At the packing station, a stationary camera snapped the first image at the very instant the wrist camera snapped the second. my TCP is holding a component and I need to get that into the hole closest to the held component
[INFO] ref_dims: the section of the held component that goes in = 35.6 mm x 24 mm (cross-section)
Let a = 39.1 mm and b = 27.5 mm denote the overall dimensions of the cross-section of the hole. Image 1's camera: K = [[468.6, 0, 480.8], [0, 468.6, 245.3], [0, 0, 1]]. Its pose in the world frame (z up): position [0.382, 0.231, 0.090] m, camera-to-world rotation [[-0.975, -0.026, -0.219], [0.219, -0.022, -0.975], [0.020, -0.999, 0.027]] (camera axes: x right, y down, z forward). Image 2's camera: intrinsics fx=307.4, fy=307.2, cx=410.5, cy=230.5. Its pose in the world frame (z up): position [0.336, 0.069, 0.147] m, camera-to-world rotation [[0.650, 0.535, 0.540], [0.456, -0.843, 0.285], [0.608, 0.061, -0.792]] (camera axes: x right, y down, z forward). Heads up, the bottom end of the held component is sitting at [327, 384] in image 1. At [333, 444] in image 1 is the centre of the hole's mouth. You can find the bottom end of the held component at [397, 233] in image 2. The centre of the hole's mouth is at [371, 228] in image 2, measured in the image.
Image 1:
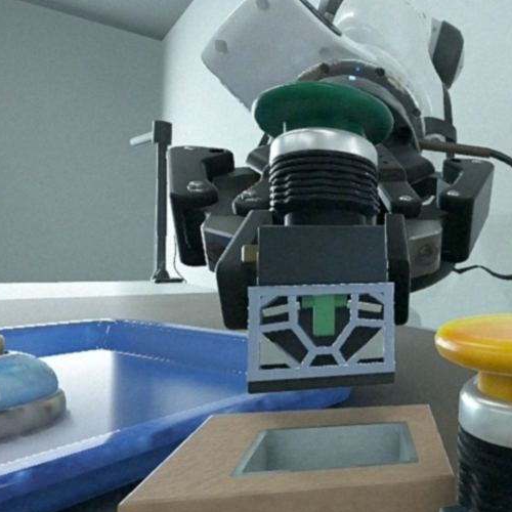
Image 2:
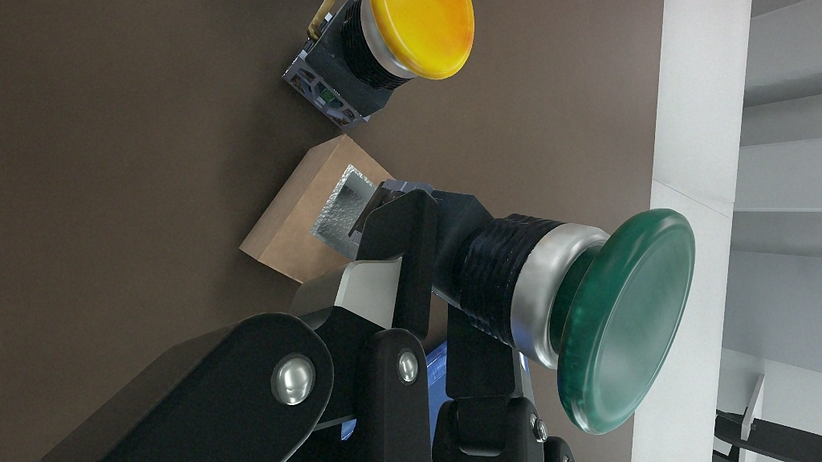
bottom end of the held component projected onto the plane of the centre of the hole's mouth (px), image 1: [325, 444]
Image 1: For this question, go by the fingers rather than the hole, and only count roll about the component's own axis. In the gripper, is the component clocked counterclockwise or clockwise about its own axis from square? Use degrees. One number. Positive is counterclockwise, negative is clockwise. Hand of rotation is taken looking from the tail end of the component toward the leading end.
0
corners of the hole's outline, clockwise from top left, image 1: [267, 430], [403, 422], [409, 460], [240, 473]
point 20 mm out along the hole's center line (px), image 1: [335, 370]
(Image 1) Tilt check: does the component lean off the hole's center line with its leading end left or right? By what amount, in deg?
1° right
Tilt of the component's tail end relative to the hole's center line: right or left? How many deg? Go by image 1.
1° left
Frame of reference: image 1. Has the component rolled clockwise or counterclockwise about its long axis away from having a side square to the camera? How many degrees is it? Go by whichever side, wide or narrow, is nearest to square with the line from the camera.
4° clockwise
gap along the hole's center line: 16.3 mm
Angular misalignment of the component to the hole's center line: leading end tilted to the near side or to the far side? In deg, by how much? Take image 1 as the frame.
8° to the near side
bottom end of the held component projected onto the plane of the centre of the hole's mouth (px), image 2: [375, 230]
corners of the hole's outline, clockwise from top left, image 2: [352, 170], [417, 225], [388, 279], [313, 231]
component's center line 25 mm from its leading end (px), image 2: [441, 250]
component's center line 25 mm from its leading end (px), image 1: [327, 291]
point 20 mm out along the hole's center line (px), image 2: [399, 231]
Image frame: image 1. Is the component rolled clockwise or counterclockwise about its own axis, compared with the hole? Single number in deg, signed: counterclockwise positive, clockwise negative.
1
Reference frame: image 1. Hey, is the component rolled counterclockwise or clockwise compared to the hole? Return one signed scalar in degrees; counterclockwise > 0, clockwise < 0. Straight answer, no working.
1
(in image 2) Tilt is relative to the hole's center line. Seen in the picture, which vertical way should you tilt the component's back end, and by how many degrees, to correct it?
Up, 8°
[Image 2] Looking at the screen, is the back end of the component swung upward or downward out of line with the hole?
downward
